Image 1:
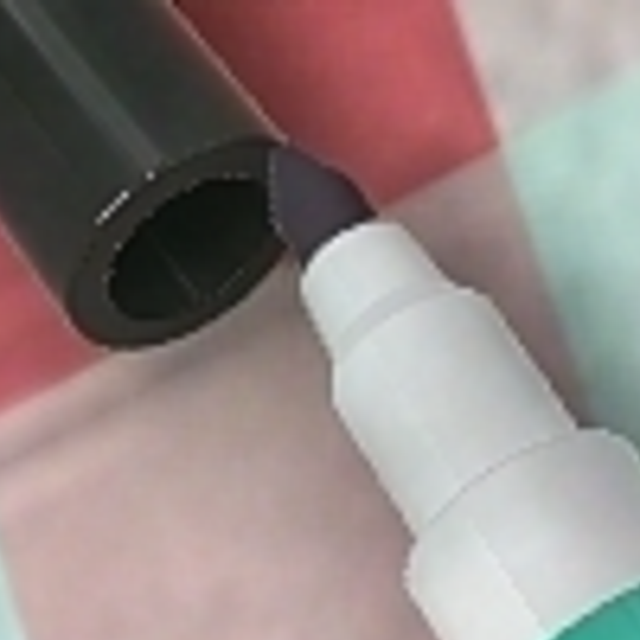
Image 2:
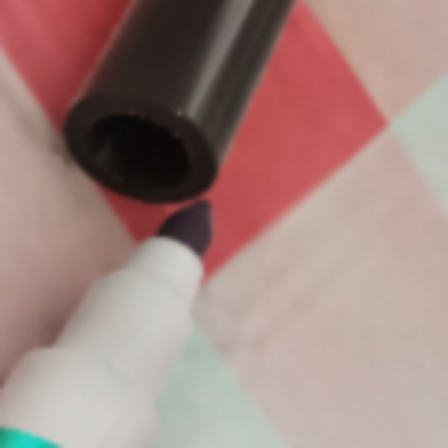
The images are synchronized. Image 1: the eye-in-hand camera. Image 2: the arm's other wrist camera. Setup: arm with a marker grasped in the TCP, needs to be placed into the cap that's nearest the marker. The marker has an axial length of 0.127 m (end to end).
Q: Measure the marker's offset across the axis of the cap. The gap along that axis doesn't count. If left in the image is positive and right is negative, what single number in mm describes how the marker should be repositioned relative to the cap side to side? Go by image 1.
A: +7 mm
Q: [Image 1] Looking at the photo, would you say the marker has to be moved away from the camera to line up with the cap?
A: Yes
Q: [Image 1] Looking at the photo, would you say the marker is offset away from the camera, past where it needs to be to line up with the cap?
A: No
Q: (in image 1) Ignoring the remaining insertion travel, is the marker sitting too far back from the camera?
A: No.
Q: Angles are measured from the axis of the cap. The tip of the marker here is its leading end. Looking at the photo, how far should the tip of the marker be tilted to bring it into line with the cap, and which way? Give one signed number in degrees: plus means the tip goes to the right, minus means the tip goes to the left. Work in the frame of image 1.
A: -4°
